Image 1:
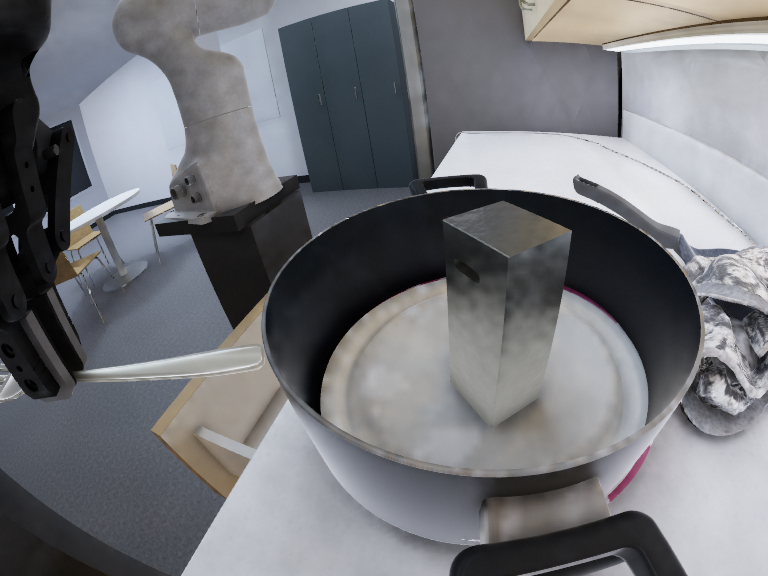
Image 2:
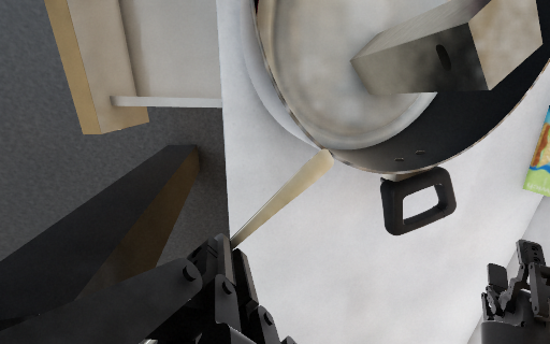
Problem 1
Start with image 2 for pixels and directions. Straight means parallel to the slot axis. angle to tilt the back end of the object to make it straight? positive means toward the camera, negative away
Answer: -12°

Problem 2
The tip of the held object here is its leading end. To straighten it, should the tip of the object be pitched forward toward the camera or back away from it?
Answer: The tip should be pitched forward toward the camera.

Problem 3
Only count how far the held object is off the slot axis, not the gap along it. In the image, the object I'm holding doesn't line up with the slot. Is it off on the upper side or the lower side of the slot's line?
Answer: upper

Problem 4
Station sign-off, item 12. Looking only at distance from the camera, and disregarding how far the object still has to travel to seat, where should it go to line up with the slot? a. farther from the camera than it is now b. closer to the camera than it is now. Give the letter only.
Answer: b

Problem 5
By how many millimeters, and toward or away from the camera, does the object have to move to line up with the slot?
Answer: 1.6 mm toward the camera.
